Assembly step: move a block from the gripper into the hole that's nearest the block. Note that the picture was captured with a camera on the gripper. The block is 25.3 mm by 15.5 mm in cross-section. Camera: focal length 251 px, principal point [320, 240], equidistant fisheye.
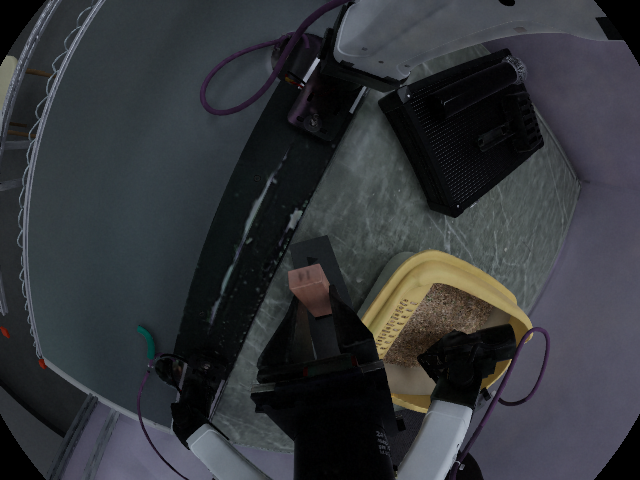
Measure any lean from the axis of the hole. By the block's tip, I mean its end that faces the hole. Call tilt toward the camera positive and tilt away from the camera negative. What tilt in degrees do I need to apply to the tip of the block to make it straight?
+4.1°

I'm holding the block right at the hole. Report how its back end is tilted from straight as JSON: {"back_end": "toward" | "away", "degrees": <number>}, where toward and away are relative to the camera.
{"back_end": "toward", "degrees": 4.1}

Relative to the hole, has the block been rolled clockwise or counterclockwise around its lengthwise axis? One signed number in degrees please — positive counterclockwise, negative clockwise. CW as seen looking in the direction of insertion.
-6.0

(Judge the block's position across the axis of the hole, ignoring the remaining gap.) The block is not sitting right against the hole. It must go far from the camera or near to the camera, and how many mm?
Far from the camera, by 3.7 mm.

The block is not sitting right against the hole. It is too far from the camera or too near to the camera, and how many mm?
Too near to the camera, by 3.7 mm.

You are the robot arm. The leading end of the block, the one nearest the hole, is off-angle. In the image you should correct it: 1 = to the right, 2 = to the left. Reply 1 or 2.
2
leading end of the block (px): [325, 307]
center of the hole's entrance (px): [325, 309]
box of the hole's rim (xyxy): [310, 298, 340, 320]
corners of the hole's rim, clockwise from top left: [310, 305], [336, 298], [340, 313], [314, 320]
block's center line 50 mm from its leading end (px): [313, 289]
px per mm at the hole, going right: 1.0
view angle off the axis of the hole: 23.6°
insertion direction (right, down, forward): [0.11, 0.63, 0.77]

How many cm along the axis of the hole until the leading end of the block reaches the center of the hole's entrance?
Can't tell exactly from this far: about 0.00 to 2.30 cm. A closer look would settle it.
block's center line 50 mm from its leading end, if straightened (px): [320, 283]
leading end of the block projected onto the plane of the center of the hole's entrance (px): [326, 312]
